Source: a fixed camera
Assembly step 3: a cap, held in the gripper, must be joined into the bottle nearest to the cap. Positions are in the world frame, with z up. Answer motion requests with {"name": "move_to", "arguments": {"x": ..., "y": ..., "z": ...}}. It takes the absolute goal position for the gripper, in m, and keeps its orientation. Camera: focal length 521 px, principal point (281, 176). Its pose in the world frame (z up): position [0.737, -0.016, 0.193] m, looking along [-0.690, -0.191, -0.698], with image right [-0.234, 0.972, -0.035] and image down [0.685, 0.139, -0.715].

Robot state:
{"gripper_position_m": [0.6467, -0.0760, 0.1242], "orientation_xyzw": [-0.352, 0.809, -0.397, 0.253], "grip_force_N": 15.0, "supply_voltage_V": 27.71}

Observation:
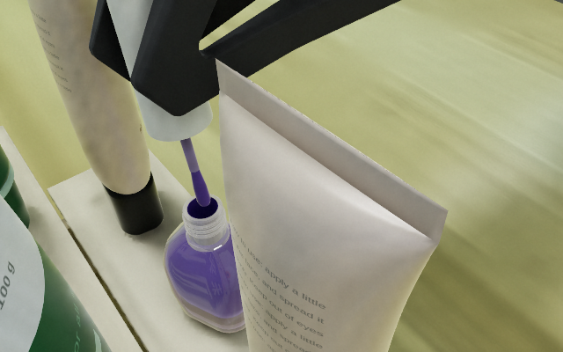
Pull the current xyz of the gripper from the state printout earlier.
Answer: [0.6467, -0.0760, 0.1242]
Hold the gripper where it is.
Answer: {"name": "move_to", "arguments": {"x": 0.6467, "y": -0.0760, "z": 0.1242}}
